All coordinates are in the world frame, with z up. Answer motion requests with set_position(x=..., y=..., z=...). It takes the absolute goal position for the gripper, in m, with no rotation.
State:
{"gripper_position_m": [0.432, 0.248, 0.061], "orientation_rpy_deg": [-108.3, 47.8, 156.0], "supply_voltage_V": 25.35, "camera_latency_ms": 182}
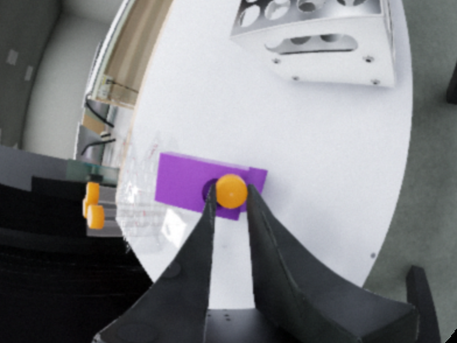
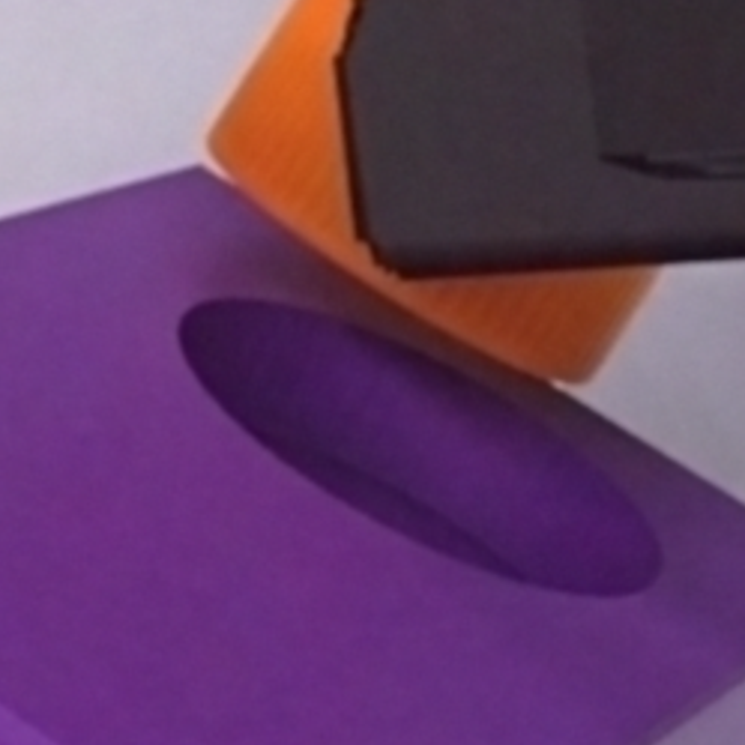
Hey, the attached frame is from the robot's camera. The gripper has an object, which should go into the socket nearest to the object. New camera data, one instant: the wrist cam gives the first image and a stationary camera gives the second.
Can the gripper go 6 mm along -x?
set_position(x=0.426, y=0.248, z=0.061)
